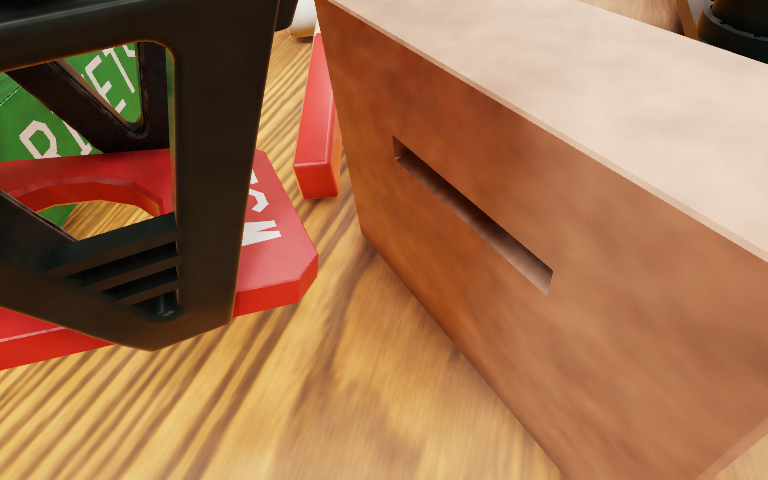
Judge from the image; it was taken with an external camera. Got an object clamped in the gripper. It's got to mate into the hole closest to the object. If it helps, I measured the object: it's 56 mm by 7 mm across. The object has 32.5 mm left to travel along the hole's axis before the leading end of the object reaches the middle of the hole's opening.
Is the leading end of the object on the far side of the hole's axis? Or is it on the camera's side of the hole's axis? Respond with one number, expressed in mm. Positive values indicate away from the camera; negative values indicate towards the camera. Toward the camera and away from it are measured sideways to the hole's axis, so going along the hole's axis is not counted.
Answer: +19
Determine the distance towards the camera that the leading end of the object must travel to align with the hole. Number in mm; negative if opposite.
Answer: +19
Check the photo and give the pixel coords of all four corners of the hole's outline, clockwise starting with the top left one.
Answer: (392, 134), (553, 270), (547, 296), (394, 159)
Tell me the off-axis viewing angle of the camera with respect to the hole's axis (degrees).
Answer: 63
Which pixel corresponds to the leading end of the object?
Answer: (288, 207)
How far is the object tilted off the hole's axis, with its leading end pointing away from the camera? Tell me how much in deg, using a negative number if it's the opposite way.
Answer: +7
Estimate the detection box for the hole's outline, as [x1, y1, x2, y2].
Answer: [392, 134, 553, 296]
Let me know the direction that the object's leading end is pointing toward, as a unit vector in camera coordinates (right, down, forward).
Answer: [0.89, -0.17, 0.41]
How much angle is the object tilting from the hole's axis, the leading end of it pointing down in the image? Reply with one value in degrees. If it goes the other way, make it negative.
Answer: +16
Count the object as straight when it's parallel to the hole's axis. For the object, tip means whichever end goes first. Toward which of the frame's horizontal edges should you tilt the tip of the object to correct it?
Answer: Toward the top edge
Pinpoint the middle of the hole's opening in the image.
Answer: (458, 204)
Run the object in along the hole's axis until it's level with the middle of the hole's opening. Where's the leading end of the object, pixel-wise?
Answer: (400, 156)
